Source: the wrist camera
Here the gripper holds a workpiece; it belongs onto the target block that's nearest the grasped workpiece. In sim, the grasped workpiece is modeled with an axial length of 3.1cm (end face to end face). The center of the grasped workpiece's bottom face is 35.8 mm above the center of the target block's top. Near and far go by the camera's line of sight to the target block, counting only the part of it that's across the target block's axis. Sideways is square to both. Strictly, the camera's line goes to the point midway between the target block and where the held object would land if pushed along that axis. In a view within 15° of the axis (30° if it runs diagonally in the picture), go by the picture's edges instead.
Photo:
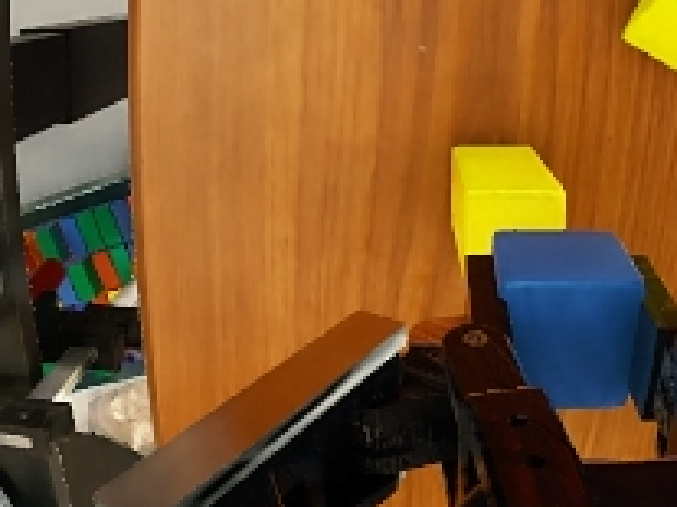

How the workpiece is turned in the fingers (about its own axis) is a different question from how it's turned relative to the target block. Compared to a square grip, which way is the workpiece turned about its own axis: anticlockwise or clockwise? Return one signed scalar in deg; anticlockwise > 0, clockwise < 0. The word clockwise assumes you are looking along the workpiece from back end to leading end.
-1
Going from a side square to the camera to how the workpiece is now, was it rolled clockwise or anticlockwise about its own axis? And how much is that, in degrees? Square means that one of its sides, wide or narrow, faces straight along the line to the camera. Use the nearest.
20° clockwise
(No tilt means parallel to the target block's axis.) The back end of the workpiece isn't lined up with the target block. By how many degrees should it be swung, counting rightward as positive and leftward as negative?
+4°
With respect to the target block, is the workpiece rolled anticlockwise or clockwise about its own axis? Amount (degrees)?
1° clockwise
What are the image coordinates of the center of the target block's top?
(515, 239)
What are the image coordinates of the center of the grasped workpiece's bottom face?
(548, 286)
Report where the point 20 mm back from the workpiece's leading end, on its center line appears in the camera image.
(560, 325)
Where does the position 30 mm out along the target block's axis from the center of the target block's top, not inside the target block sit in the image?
(532, 279)
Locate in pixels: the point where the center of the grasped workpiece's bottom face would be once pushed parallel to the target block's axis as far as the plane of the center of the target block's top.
(525, 237)
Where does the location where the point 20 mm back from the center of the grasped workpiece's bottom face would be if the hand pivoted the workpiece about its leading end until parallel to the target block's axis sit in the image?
(565, 322)
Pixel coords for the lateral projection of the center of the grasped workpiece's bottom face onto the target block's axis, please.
(536, 289)
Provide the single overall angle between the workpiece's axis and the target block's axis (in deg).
4
